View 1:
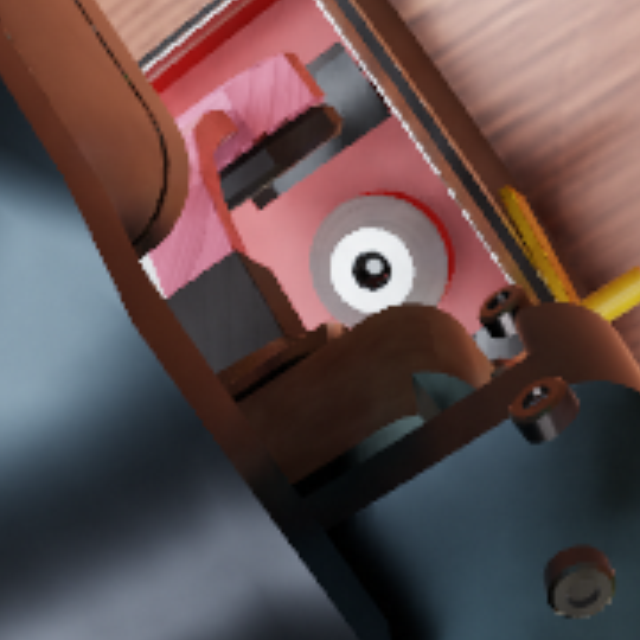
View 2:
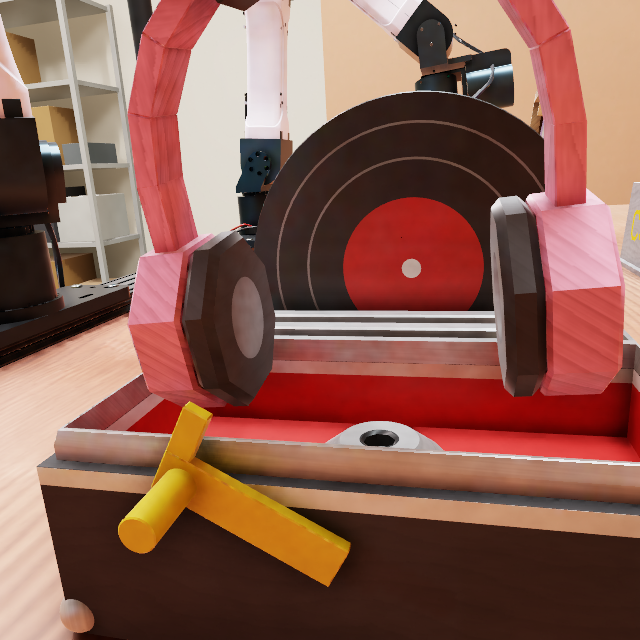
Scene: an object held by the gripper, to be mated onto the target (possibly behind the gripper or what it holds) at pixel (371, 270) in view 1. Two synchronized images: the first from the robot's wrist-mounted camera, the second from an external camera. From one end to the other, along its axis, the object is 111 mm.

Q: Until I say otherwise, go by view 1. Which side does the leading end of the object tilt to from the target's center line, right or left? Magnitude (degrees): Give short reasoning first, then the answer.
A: Leading end at (357, 282)
30 mm back along its center line: (343, 308)
If it were straight, that would be at (323, 309)
The difference has a component of 20.3 px right
At about 4.38 px/mm, that's 20.3 / 4.38 = 4.6 mm
Its rear end leans asin(4.6 / 30) = 9° that way, so its leading end points left
Final answer: Left, 9°

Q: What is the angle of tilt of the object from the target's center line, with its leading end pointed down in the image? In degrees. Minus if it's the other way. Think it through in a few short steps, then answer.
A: Leading end at (357, 282)
30 mm back along its center line: (343, 308)
If it were straight, that would be at (323, 309)
The difference has a component of 2.0 px up in the image
At about 4.42 px/mm, that's 2.0 / 4.42 = 0.5 mm
Its rear end leans asin(0.5 / 30) = 1° that way, so its leading end points down in the image
Final answer: 1
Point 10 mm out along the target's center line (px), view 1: (362, 278)
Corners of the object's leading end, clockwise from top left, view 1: (195, 128), (263, 78), (514, 434), (444, 478)
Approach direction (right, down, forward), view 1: [0.37, -0.17, 0.91]
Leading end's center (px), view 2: (376, 383)
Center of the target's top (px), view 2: (379, 438)
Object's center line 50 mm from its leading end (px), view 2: (349, 198)
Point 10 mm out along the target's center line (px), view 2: (378, 405)
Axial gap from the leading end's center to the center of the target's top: 16.5 mm
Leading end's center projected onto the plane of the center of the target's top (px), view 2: (378, 439)
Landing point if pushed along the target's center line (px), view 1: (373, 270)
